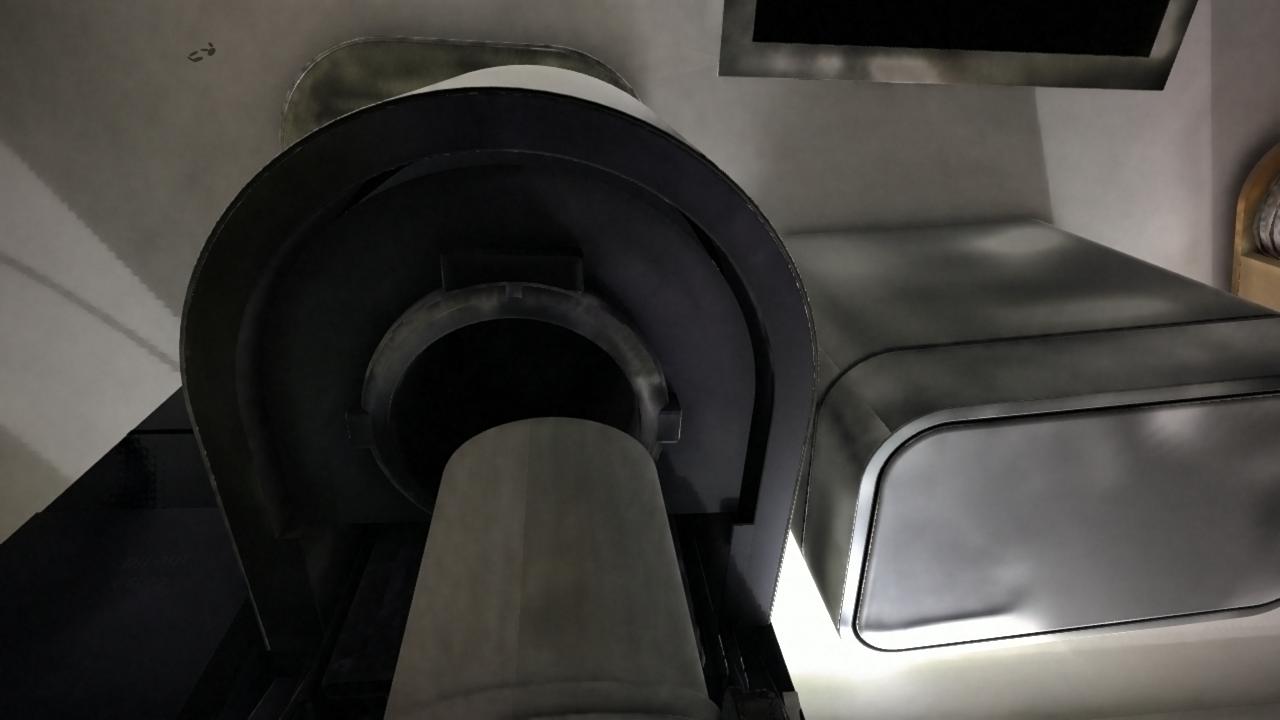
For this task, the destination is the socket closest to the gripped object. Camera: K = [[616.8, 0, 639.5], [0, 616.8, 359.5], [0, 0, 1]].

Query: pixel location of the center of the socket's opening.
[518, 431]
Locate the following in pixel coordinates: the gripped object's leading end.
[552, 480]
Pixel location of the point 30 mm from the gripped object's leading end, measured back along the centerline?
[551, 657]
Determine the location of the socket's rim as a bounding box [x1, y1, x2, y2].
[391, 319, 639, 523]
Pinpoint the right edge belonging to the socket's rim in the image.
[640, 438]
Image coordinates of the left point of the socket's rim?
[389, 423]
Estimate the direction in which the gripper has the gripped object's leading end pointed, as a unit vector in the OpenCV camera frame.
[-0.10, -0.72, 0.69]
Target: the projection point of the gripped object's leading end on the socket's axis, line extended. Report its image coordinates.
[514, 463]
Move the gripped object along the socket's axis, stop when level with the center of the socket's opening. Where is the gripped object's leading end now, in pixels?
[553, 448]
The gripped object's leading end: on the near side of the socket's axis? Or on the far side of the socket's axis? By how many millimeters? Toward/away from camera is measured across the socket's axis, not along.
Far side, 3.3 mm
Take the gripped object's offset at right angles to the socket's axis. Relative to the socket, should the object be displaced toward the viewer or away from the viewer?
Toward the viewer
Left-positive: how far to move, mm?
6.7 mm
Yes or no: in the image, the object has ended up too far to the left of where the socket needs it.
No
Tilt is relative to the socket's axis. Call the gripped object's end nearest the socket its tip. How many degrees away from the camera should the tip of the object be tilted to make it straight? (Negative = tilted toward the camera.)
19°
